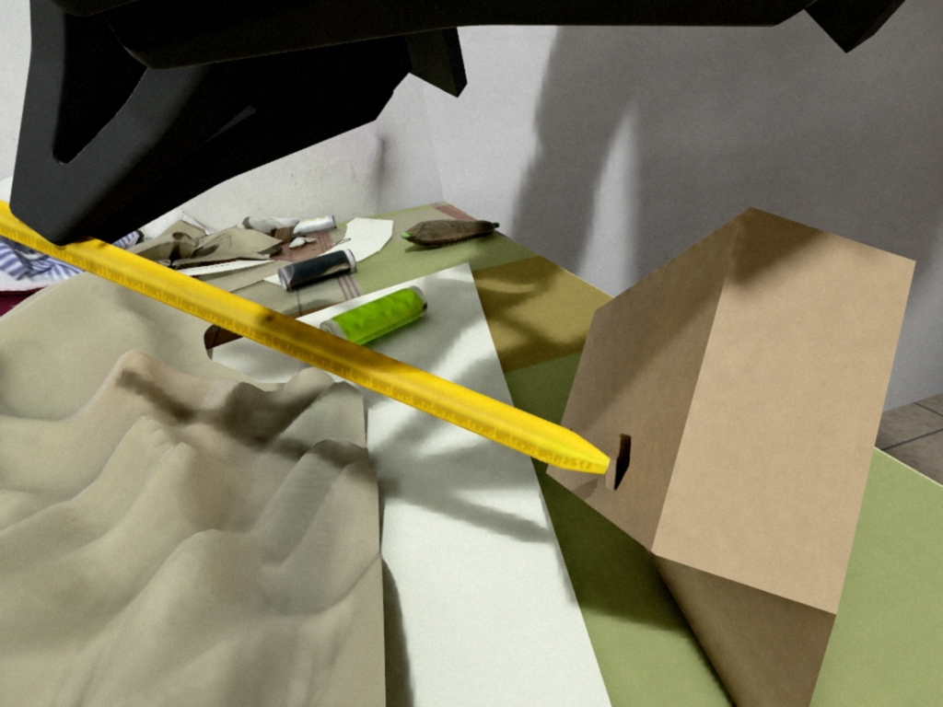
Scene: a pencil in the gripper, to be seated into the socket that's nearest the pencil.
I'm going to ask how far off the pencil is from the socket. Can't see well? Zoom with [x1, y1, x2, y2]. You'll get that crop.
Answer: [430, 340, 660, 570]
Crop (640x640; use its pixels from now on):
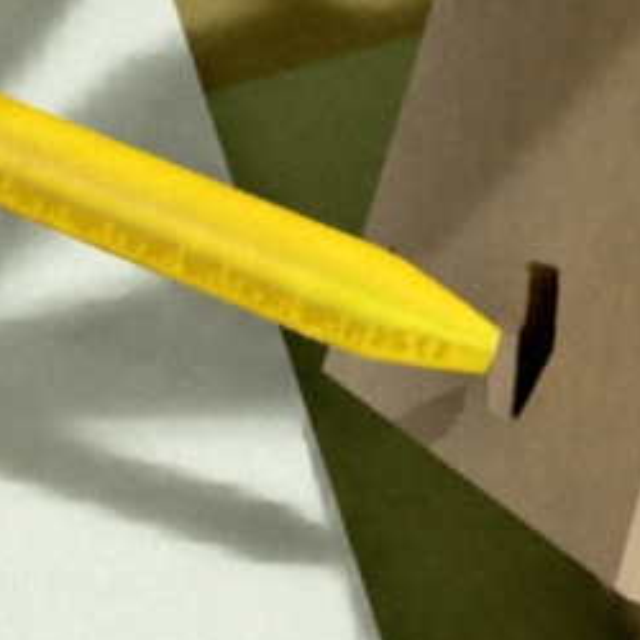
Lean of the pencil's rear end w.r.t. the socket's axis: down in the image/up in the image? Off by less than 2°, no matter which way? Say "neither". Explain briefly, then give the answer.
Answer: Leading end at (495, 353)
30 mm back along its center line: (66, 177)
If it were straight, that would be at (51, 207)
The difference has a component of 33.6 px up in the image
At about 15.33 px/mm, that's 33.6 / 15.33 = 2.2 mm
Its rear end leans asin(2.2 / 30) = 4° that way, so its leading end points down in the image
Final answer: up
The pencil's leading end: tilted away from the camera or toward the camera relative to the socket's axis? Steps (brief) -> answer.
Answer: If it were straight, the pencil would be seen about 71° from end-on
It's seen about 79° from end-on
Its rear end leans 79 - 71 = 8° away from the camera, so its leading end points toward the camera
Final answer: toward
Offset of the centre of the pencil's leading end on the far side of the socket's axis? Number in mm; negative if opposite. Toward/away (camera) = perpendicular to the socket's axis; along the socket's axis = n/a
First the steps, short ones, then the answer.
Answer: Leading end at (495, 353), socket at (522, 338)
Gap along the axis ≈ 1.9 mm
Pushed straight in, it lands at (523, 363)
Its miss has a component of 7.8 px toward the camera
Scale that way ≈ 5.58 px/mm
Offset = 7.8 / 5.58 = 1.4 mm
Final answer: -1.4
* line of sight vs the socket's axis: 70°
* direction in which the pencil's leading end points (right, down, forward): [0.92, 0.36, -0.14]
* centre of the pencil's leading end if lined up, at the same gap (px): (494, 329)
